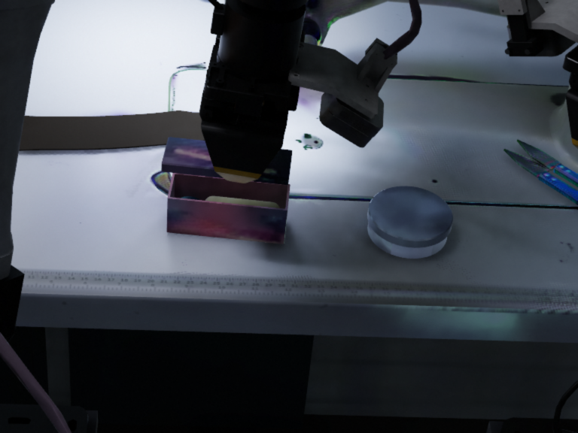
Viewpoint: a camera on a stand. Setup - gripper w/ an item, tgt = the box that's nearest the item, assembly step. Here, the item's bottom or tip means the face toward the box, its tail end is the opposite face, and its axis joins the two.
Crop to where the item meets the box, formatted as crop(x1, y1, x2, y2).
crop(80, 10, 330, 260)
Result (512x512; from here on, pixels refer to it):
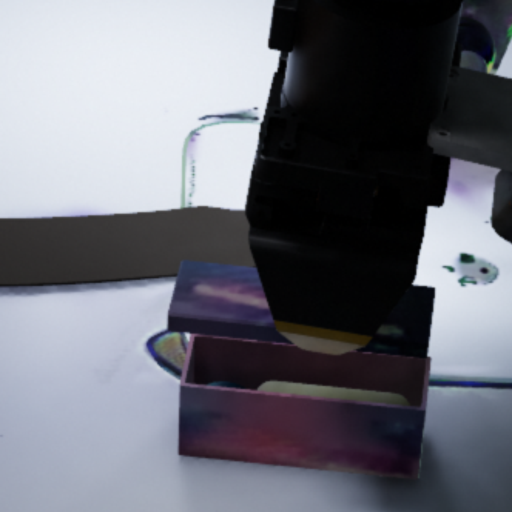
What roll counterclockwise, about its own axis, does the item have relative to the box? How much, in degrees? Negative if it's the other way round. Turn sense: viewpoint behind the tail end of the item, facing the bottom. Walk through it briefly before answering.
Across its bottom, its midline runs from (173, 302) to (430, 330)
Matched to the box, that would run from (173, 303) to (430, 329)
So it's rolled about 1° clockwise
Answer: -1
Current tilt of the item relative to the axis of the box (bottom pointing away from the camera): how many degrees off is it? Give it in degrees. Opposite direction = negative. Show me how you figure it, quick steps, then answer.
Bottom at (302, 316)
10 mm back along its center line: (303, 295)
If it were straight, that would be at (303, 295)
The difference has a component of 0.6 px farther from the camera
At about 1.62 px/mm, that's 0.6 / 1.62 = 0.4 mm
Its tail end leans asin(0.4 / 10) = 2° that way, so its bottom points closer to the camera
Answer: -2
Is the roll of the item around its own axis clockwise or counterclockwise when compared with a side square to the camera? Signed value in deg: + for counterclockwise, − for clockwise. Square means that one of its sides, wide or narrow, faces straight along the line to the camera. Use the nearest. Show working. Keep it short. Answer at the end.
Across its bottom, its midline runs from (173, 302) to (430, 330)
Square to the camera, that would run from (172, 308) to (431, 324)
So it's rolled about 4° clockwise
Answer: -4
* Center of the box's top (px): (306, 371)
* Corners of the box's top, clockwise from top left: (191, 333), (429, 357), (423, 410), (180, 385)
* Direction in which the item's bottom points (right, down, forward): [-0.08, 0.79, 0.61]
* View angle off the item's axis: 54°
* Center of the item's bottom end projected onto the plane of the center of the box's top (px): (298, 371)
